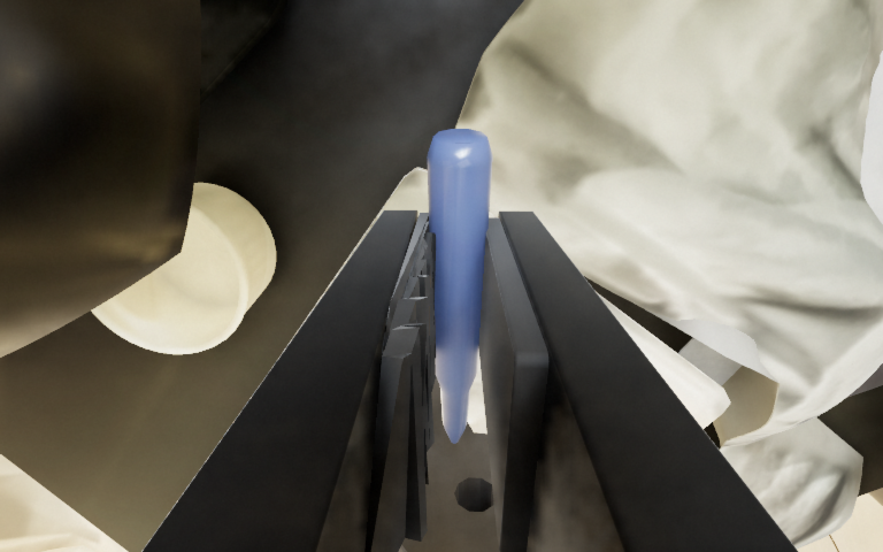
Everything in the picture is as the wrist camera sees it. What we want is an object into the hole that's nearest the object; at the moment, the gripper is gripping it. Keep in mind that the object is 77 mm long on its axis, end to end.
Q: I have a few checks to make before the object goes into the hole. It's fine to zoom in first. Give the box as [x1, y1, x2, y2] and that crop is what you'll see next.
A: [290, 212, 630, 552]
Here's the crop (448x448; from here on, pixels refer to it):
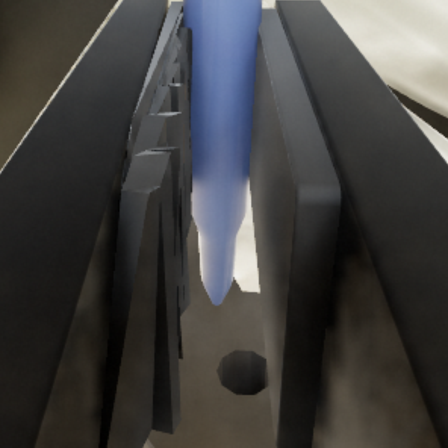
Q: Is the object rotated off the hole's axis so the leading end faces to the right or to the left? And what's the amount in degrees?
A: 1° left
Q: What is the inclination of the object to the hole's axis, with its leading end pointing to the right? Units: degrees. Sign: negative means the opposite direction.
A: -1
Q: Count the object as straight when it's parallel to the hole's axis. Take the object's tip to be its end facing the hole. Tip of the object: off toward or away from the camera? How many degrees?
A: Away, 15°
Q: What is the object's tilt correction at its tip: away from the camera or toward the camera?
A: The tip needs 15° toward the camera.
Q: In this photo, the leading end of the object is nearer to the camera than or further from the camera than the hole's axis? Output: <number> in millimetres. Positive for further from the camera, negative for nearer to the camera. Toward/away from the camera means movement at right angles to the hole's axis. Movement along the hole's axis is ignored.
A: -3
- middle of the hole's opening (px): (244, 371)
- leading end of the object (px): (216, 300)
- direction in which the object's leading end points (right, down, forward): [0.01, 0.81, 0.59]
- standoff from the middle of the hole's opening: 22 mm
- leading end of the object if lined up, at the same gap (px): (246, 290)
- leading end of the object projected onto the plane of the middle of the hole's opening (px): (216, 383)
